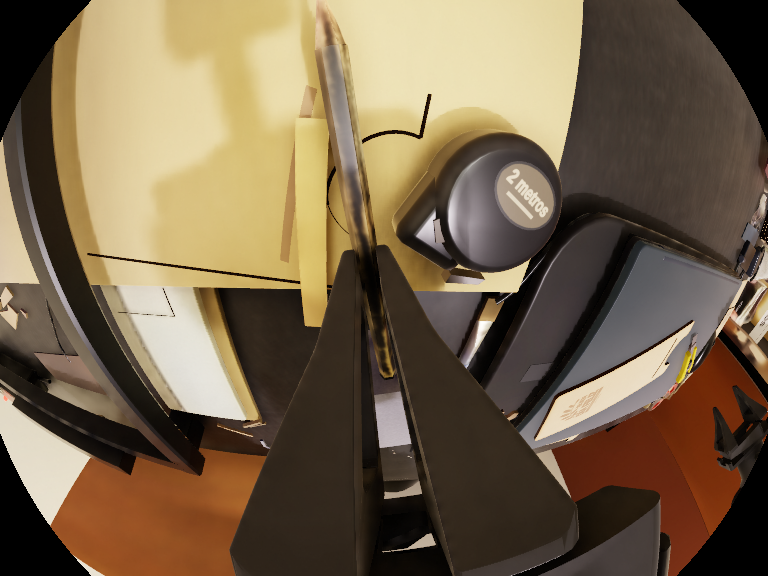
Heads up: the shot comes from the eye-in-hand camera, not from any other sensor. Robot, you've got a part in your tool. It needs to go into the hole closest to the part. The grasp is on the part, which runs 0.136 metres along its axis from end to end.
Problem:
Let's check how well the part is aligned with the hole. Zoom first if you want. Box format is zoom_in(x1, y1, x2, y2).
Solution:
zoom_in(340, 300, 440, 400)
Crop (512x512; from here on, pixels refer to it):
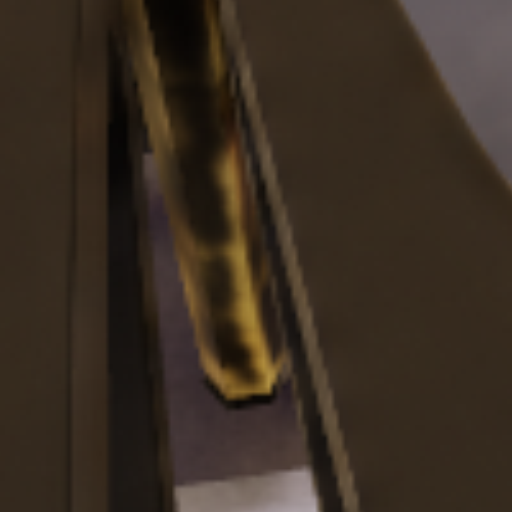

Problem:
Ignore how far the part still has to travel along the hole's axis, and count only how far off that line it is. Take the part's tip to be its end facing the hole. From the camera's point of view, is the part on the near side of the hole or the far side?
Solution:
The near side.

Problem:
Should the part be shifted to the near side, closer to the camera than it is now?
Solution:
No

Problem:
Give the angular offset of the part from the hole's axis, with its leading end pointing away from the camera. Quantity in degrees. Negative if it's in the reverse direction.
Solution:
7

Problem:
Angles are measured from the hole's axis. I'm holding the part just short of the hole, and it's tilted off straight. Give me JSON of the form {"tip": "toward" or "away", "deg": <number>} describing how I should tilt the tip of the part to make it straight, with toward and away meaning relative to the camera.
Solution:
{"tip": "toward", "deg": 7}

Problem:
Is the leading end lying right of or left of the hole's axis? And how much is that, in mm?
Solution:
0 mm

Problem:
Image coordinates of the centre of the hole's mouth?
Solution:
(246, 375)

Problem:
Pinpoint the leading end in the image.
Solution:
(244, 365)

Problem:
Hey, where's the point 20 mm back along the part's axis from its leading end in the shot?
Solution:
(219, 235)

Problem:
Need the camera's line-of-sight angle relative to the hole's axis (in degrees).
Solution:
38

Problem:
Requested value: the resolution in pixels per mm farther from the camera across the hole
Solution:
8.6

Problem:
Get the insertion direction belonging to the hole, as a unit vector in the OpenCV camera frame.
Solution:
[0.12, 0.81, 0.57]

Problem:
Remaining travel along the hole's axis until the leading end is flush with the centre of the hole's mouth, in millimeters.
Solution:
4 mm

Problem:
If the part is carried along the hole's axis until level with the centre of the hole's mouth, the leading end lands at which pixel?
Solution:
(249, 389)

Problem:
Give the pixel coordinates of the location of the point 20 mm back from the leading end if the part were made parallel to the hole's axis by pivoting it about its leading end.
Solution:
(215, 212)
